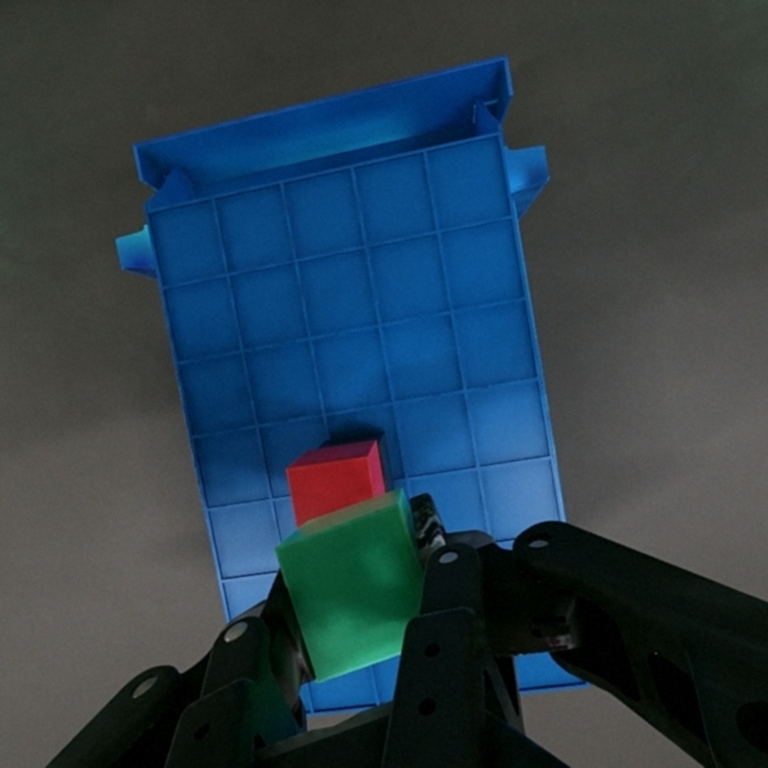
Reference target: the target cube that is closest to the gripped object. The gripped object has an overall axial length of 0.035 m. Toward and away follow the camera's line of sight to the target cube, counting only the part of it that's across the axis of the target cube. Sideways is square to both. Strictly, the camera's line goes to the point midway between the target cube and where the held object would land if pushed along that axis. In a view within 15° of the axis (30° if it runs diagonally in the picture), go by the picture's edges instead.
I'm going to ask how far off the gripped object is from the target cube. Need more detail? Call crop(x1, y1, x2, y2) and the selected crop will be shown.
crop(220, 458, 530, 768)
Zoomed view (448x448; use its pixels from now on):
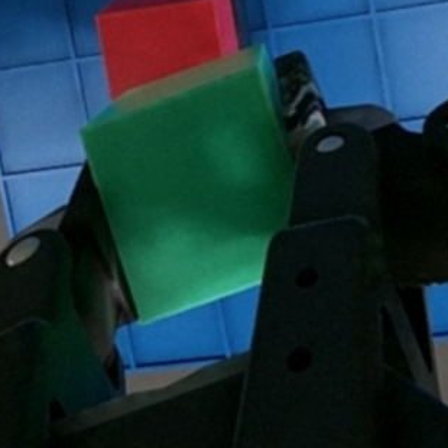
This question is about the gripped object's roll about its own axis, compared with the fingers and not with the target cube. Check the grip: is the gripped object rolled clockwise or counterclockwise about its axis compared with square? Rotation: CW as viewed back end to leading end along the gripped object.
clockwise
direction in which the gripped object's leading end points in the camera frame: [0.07, 0.12, 0.99]
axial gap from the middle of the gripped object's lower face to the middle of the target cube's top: 31.7 mm
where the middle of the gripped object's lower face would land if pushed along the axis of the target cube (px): (230, 88)
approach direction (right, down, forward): [0.08, -0.06, 0.99]
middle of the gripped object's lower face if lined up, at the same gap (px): (137, 111)
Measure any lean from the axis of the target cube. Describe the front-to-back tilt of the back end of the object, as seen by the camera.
Leaning toward the camera
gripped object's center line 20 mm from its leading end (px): (208, 166)
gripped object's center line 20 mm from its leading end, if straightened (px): (207, 185)
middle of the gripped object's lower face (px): (218, 139)
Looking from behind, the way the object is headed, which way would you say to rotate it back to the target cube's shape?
Clockwise.
